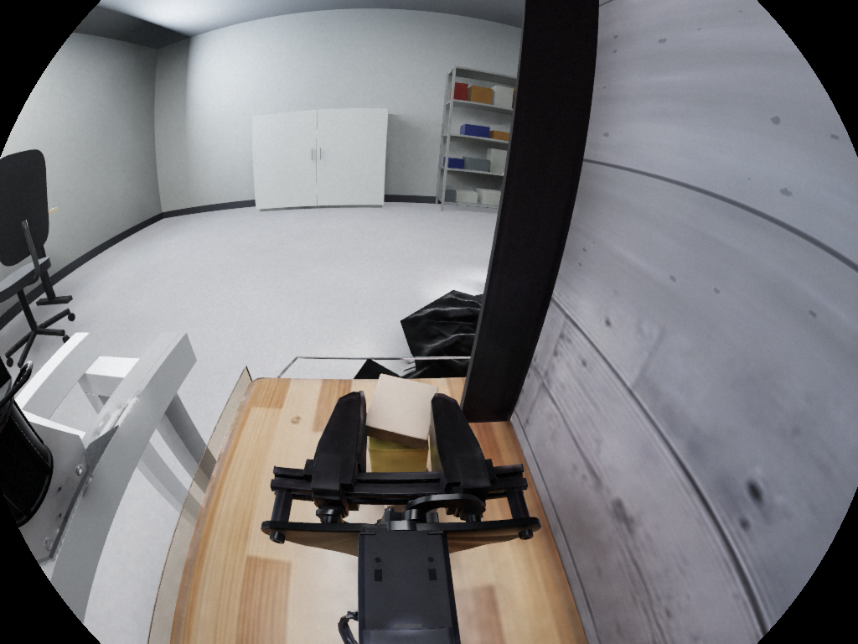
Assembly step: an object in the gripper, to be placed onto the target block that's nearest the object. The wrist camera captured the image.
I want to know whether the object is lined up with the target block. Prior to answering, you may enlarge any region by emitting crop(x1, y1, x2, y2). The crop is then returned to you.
crop(340, 340, 470, 470)
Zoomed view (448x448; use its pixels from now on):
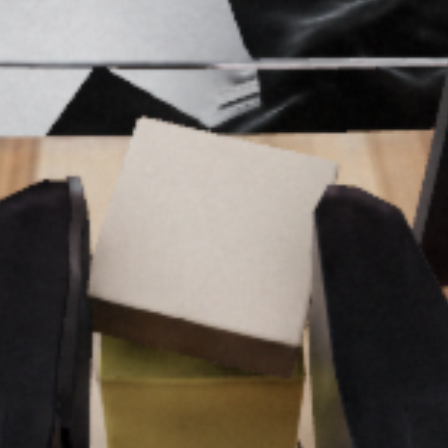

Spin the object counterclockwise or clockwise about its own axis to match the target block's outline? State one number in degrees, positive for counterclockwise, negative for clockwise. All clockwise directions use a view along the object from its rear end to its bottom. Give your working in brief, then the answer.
Across its bottom, its midline runs from [114, 244] to [311, 290]
Matched to the target block, that would run from [110, 267] to [312, 267]
So it's rolled about 15° clockwise
Answer: 15

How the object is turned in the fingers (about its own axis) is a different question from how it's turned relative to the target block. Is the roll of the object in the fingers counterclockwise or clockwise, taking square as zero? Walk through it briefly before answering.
Across its bottom, its midline runs from [114, 244] to [311, 290]
Square in the fingers, that would run from [110, 266] to [312, 268]
So it's rolled about 14° clockwise
Answer: Clockwise

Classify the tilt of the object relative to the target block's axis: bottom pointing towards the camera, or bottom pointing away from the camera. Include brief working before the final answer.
If it were straight, the object would be seen about 41° from end-on
It's seen about 24° from end-on
Its rear end leans 41 - 24 = 17° towards the camera, so its bottom points away from the camera
Answer: Away

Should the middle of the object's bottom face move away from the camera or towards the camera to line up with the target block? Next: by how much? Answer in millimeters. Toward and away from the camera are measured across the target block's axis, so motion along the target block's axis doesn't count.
2.3 mm towards

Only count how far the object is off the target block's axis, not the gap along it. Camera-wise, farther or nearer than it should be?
Farther

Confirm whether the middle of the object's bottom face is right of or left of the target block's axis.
Right

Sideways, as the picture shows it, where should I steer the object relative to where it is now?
Further left
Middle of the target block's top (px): [200, 303]
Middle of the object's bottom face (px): [212, 268]
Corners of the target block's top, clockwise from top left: [104, 234], [291, 234], [308, 376], [97, 377]
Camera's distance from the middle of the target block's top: 16.4 cm
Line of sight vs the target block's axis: 39 degrees
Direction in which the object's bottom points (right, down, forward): [-0.10, 0.66, 0.74]
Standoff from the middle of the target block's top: 5.5 mm
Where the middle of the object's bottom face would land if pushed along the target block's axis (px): [211, 291]
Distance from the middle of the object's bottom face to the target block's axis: 2.8 mm
